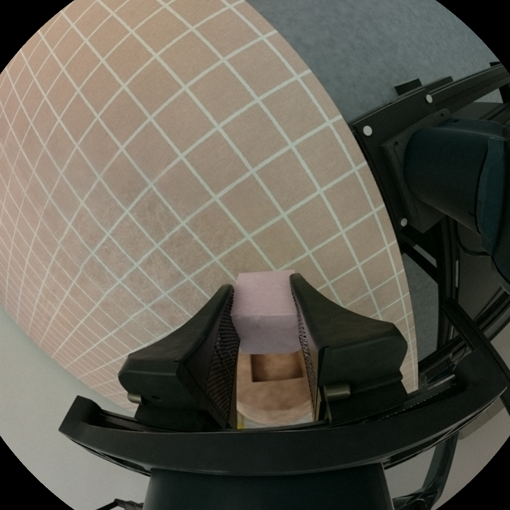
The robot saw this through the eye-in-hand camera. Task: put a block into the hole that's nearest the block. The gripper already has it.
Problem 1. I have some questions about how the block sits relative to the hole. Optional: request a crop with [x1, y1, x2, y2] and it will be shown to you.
[180, 260, 350, 430]
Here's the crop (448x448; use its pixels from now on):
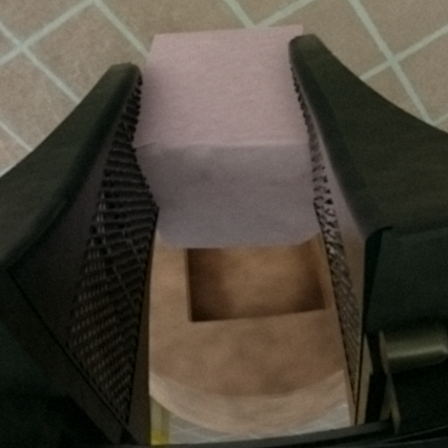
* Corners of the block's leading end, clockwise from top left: (183, 138), (321, 129), (323, 245), (157, 249)
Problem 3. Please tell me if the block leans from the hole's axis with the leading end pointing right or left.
Right
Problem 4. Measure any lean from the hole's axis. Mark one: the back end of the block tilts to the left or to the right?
left
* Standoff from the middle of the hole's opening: 29 mm
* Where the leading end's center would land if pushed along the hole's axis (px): (250, 256)
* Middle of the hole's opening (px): (251, 256)
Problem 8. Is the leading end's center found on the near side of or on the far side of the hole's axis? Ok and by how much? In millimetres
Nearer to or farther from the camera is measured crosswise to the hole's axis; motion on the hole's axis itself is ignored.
0 mm
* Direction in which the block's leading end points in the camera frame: [0.20, 0.87, 0.45]
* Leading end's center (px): (246, 186)
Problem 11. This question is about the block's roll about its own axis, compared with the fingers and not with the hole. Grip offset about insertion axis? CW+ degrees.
+8°
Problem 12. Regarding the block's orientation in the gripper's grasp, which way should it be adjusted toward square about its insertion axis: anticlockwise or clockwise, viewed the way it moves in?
Anticlockwise
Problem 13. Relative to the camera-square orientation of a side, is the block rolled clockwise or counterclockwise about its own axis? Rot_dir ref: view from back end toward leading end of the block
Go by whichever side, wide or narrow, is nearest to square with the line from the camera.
Clockwise
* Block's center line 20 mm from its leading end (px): (232, 124)
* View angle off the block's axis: 42°
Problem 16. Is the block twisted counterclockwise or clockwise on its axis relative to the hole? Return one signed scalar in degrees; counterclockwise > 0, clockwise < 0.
-9
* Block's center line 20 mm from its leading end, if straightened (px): (241, 123)
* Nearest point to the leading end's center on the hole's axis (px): (247, 186)
